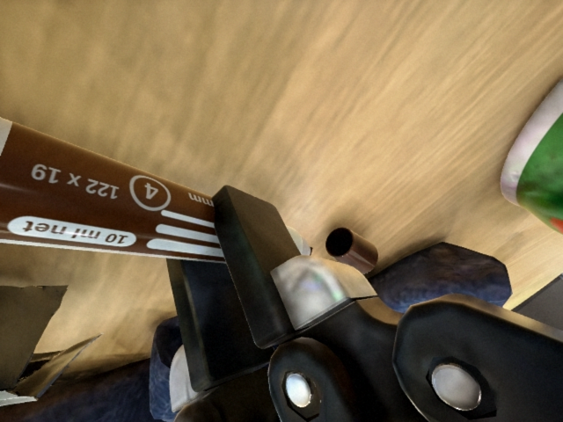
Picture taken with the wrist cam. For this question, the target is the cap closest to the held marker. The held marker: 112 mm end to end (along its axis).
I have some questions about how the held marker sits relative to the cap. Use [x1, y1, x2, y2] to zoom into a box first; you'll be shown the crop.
[270, 210, 380, 320]
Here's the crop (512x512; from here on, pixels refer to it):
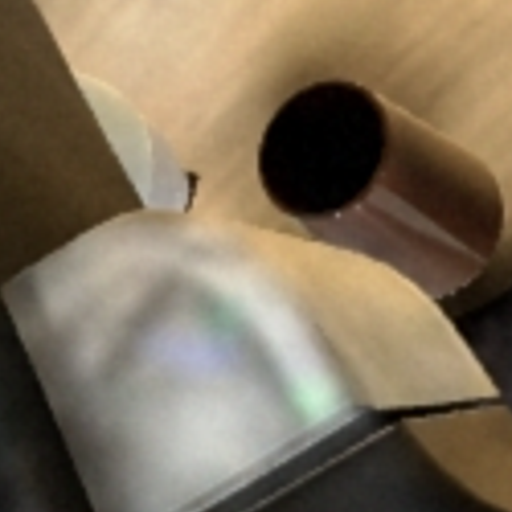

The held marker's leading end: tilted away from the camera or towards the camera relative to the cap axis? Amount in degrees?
away, 12°

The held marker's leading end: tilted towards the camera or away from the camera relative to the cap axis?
away

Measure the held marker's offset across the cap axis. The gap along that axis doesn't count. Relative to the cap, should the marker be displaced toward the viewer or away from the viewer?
Toward the viewer

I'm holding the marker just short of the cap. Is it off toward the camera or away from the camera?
It's off away from the camera.

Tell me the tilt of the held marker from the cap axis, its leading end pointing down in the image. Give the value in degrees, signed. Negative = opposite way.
-7

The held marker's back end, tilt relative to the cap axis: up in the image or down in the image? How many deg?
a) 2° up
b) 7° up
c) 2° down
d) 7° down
d

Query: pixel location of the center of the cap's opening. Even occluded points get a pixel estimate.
(320, 147)

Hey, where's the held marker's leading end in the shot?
(193, 194)

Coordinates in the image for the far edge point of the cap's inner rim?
(273, 121)

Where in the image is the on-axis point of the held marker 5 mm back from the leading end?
(167, 188)

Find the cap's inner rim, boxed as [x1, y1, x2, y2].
[262, 85, 383, 213]

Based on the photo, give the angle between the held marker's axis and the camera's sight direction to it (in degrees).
30°

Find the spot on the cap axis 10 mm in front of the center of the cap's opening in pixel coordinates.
(268, 112)

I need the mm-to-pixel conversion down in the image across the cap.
9.8

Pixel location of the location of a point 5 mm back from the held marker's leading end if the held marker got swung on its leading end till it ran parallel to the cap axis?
(162, 177)

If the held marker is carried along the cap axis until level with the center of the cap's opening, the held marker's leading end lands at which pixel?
(249, 225)
